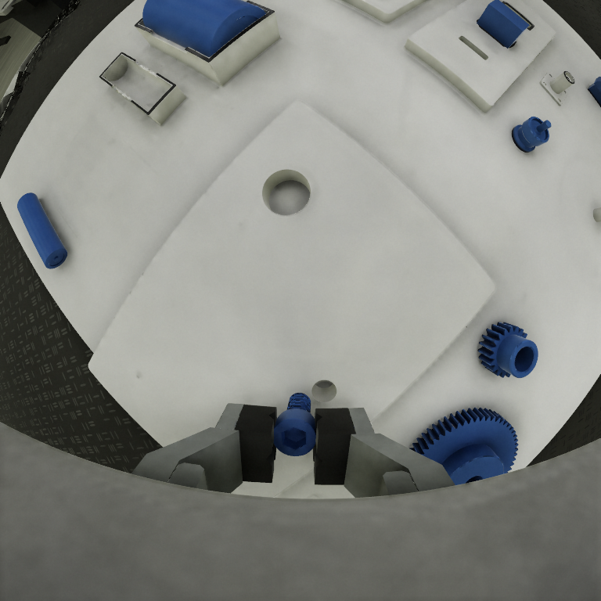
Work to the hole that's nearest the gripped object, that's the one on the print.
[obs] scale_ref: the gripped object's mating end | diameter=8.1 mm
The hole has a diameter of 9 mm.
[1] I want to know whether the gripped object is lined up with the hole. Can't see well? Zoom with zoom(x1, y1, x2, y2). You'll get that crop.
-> zoom(230, 360, 340, 470)
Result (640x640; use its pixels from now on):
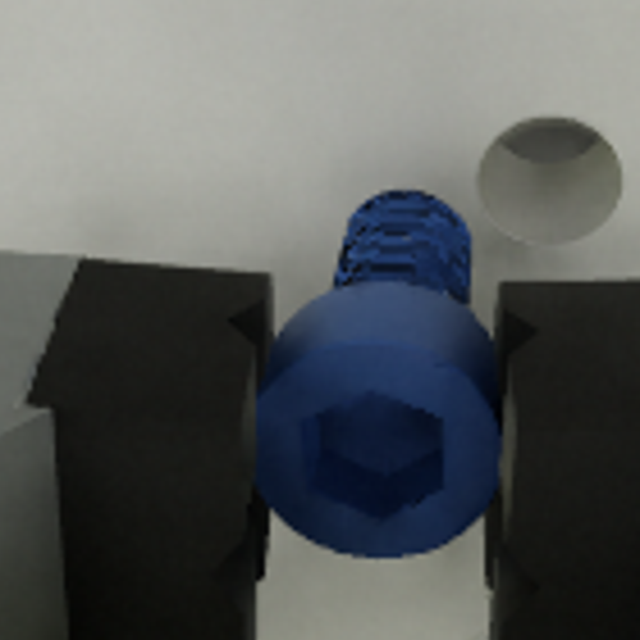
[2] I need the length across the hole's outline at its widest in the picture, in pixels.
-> 142
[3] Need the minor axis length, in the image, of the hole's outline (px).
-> 126
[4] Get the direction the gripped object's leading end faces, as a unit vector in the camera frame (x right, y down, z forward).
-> [0.06, -0.04, 1.00]
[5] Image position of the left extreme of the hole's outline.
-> (478, 178)
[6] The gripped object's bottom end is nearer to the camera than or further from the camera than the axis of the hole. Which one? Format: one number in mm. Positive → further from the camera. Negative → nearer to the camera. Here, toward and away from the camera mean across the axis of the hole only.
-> 4.4
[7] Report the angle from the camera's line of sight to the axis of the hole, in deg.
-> 24
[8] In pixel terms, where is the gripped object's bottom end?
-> (408, 245)
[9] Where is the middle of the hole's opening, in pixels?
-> (549, 183)
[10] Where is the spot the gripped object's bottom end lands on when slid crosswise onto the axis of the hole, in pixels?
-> (550, 192)
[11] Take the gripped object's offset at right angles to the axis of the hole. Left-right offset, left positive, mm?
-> 8.6 mm
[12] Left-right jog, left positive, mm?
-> -8.6 mm
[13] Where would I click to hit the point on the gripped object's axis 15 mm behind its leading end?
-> (392, 344)
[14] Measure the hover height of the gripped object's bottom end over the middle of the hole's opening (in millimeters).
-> 1.5
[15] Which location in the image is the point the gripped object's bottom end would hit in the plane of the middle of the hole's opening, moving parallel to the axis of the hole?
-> (410, 235)
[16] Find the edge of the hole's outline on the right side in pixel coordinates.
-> (621, 187)
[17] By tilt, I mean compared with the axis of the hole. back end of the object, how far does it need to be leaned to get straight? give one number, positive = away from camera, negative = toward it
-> +4°
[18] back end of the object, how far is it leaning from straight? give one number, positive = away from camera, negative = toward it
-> -4°
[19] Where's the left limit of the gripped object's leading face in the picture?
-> (343, 240)
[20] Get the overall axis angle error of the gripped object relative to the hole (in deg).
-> 4
